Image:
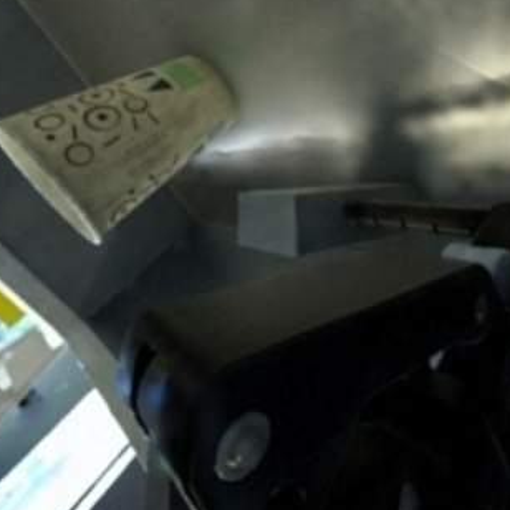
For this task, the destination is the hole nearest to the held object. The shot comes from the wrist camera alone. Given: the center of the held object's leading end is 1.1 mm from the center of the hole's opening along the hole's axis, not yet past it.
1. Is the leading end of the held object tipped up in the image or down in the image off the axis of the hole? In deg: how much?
Up, 1°
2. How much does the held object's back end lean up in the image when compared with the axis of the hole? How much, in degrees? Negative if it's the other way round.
-1
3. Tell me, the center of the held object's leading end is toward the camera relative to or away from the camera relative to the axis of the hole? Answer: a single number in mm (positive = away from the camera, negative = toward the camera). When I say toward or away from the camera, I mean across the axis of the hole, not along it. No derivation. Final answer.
+3.0
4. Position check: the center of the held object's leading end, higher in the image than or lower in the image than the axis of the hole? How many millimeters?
Higher, 0.2 mm
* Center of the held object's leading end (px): (358, 211)
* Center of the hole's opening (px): (352, 211)
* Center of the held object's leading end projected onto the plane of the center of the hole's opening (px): (357, 211)
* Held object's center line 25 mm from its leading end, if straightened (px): (400, 214)
